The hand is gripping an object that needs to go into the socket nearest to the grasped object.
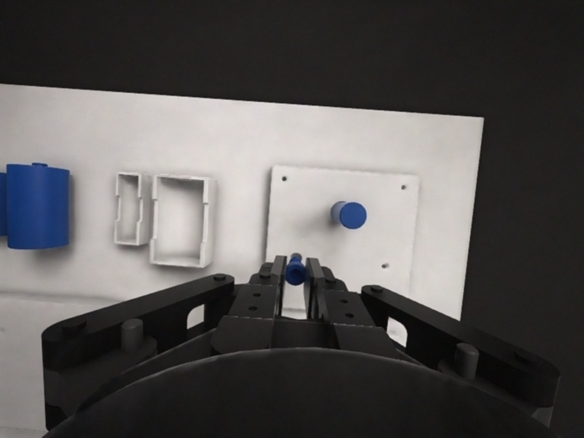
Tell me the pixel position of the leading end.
x=295, y=262
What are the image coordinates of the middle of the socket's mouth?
x=295, y=258
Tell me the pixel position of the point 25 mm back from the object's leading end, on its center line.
x=295, y=273
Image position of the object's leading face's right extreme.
x=301, y=262
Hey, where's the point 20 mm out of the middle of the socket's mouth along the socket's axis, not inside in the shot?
x=295, y=264
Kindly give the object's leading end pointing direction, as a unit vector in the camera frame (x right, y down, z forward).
[0.01, -0.09, 1.00]
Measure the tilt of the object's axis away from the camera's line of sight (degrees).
15°
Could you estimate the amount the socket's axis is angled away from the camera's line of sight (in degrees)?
12°
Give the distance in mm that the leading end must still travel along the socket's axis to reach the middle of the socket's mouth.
Can't tell exactly from nearly end-on: roughly 4 to 25 mm. A look from the side would help.
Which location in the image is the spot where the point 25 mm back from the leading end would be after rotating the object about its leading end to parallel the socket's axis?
x=295, y=272
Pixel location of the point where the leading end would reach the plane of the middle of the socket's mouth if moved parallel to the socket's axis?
x=295, y=256
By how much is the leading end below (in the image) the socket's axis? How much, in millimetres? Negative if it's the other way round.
-1.5
